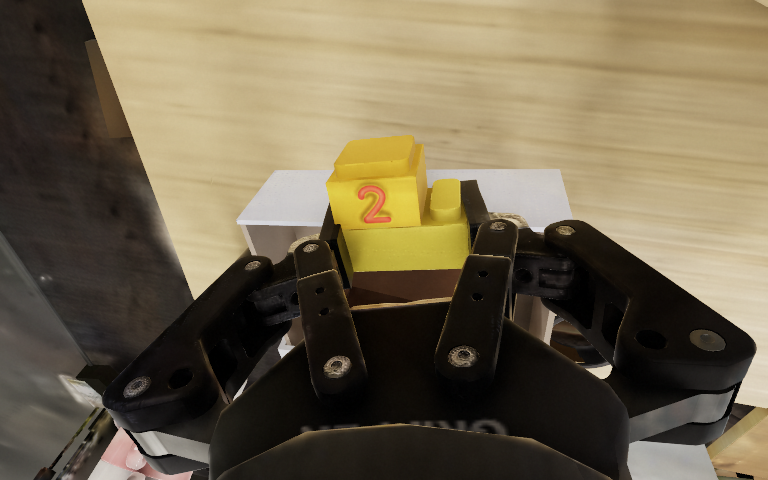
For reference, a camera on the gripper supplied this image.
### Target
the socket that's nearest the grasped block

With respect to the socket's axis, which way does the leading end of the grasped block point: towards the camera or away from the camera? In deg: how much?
5.9° towards
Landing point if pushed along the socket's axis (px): (393, 315)
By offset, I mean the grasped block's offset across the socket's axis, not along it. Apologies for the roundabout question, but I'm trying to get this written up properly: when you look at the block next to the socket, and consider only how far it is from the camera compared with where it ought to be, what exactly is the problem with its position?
It's too far from the camera
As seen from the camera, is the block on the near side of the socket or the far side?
far
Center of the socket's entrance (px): (393, 323)
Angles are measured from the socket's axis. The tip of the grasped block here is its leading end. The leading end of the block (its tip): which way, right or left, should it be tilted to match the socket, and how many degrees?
Left, 18.5°
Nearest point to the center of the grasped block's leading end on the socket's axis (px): (410, 256)
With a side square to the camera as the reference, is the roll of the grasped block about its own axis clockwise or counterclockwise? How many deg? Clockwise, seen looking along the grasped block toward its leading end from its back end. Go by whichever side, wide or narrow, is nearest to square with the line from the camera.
9.8° clockwise
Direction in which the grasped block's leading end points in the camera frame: [0.14, 0.85, 0.51]
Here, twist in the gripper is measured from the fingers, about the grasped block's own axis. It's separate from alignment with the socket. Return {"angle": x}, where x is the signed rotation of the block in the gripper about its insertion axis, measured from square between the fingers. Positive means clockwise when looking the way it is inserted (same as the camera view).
{"angle": 6.6}
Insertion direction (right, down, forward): [-0.15, 0.75, 0.64]
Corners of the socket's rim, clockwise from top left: (349, 285), (447, 308), (442, 367), (331, 340)
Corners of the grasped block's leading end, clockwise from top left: (361, 230), (468, 225), (470, 269), (345, 272)
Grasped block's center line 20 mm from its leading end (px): (404, 204)
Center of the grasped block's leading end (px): (410, 248)
